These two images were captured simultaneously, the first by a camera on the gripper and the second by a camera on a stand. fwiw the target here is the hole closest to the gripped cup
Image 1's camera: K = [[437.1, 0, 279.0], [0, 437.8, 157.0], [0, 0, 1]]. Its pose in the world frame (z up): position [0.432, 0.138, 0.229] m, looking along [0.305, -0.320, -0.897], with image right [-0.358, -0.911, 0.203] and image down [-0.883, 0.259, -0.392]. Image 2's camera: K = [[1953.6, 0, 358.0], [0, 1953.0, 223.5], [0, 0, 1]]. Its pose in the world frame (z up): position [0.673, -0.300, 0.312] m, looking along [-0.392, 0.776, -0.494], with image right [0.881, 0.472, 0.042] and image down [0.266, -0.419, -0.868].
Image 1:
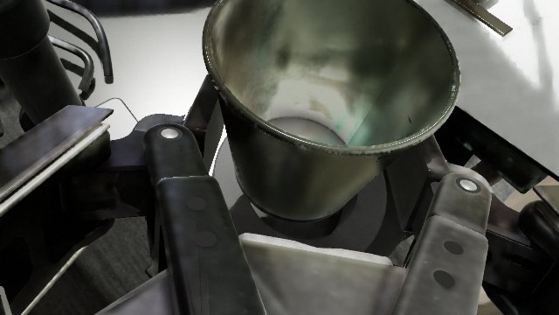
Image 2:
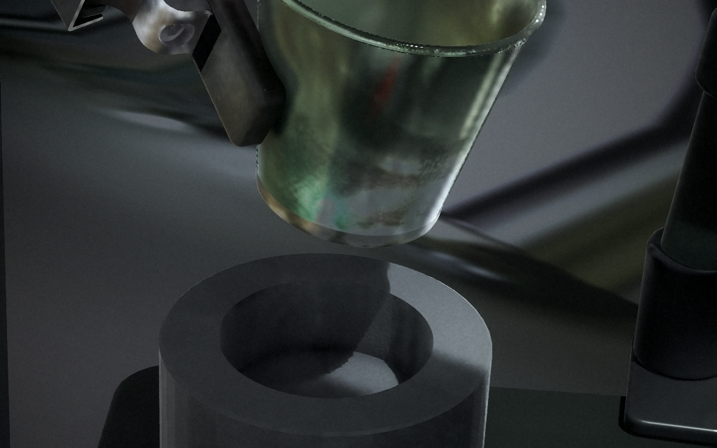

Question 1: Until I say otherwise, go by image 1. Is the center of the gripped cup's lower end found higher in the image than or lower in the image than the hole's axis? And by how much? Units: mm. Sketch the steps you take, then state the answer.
Leading end at (295, 169), hole at (302, 181)
Gap along the axis ≈ 33.3 mm
Pushed straight in, it lands at (278, 196)
Its miss has a component of 16.3 px toward the bottom of the picture
Scale that way ≈ 2.05 px/mm
Offset = 16.3 / 2.05 = 8.0 mm
=> 8.0 mm lower

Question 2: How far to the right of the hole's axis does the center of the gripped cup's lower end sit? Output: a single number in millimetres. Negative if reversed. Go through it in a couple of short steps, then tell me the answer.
Leading end at (295, 169), hole at (302, 181)
Gap along the axis ≈ 33.3 mm
Pushed straight in, it lands at (278, 196)
Its miss has a component of 25.1 px to the left
Scale that way ≈ 2.12 px/mm
Offset = 25.1 / 2.12 = 11.8 mm
=> -11.8

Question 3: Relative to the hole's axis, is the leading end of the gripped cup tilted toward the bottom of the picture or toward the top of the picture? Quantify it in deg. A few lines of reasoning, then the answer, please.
Leading end at (295, 169)
50 mm back along its center line: (322, 79)
If it were straight, that would be at (336, 104)
The difference has a component of 25.2 px toward the top of the picture
At about 2.98 px/mm, that's 25.2 / 2.98 = 8.5 mm
Its rear end leans asin(8.5 / 50) = 10° that way, so its leading end points toward the bottom of the picture
=> 10 degrees down

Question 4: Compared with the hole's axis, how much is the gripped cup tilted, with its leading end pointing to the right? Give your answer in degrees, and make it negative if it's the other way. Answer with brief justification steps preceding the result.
Leading end at (295, 169)
50 mm back along its center line: (322, 79)
If it were straight, that would be at (336, 104)
The difference has a component of 11.7 px to the left
At about 3.34 px/mm, that's 11.7 / 3.34 = 3.5 mm
Its rear end leans asin(3.5 / 50) = 4° that way, so its leading end points to the right
=> 4
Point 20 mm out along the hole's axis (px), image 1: (314, 165)
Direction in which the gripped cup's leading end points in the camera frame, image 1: [-0.13, 0.55, 0.83]
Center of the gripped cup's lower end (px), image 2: (346, 194)
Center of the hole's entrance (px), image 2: (326, 336)
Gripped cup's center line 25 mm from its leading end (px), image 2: (367, 110)
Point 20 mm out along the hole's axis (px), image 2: (328, 268)
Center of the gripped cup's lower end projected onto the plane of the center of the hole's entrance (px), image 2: (341, 307)
